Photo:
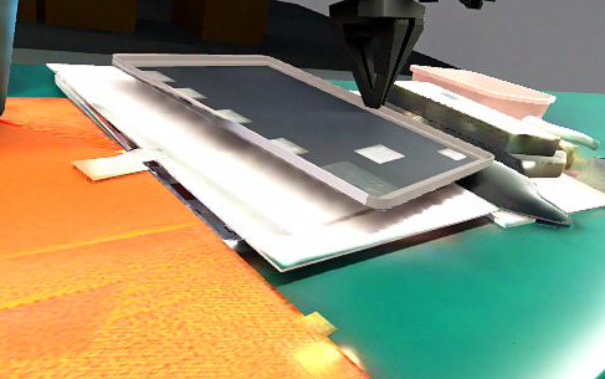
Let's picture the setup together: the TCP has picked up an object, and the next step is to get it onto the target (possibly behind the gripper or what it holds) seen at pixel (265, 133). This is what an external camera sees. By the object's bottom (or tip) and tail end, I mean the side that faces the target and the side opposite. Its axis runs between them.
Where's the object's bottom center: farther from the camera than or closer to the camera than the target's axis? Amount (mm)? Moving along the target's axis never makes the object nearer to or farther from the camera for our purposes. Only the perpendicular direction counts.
Unclear from this view: somewhere between 11.0 mm farther and 23.0 mm farther. A closer look or another angle would help.

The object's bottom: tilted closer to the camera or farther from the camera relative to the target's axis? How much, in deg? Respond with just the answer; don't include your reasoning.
1° farther

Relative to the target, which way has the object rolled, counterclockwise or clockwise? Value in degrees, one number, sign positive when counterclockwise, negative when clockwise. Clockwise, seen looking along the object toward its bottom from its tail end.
9

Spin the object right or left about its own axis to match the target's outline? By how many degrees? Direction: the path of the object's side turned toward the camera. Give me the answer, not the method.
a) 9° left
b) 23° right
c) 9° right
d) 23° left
a

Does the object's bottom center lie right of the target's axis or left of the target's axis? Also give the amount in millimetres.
26.3 mm right
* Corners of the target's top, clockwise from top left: (46, 63), (257, 73), (503, 209), (285, 274)
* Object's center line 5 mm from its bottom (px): (305, 110)
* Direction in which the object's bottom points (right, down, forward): [-0.24, 0.86, 0.44]
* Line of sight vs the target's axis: 71°
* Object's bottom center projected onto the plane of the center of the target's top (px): (300, 135)
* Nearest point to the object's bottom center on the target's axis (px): (269, 113)
